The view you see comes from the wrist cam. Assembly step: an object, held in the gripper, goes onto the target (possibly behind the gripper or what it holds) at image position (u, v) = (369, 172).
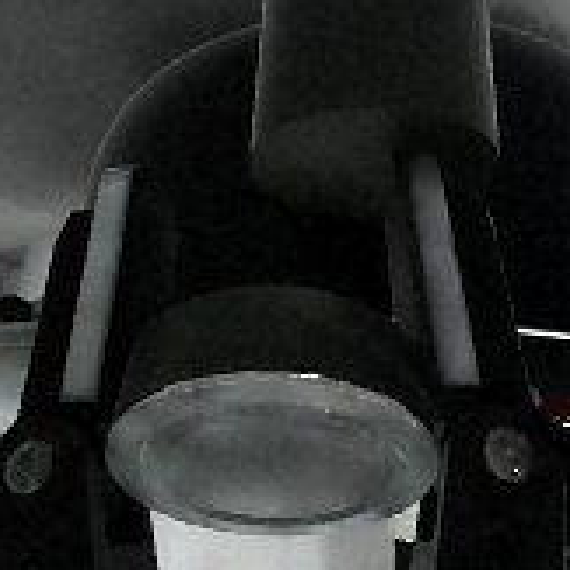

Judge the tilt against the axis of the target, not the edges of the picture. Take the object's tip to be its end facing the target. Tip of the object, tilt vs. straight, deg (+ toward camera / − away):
-28°
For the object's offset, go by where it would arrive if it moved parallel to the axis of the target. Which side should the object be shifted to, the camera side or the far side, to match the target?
The far side, 3.1 mm.
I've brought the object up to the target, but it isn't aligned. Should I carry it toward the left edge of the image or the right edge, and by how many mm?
The right edge, 12.9 mm
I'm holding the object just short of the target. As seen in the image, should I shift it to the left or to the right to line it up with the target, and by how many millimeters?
To the right, 12.9 mm
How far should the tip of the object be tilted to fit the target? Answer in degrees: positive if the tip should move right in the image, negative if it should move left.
+3°
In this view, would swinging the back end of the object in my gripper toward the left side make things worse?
No
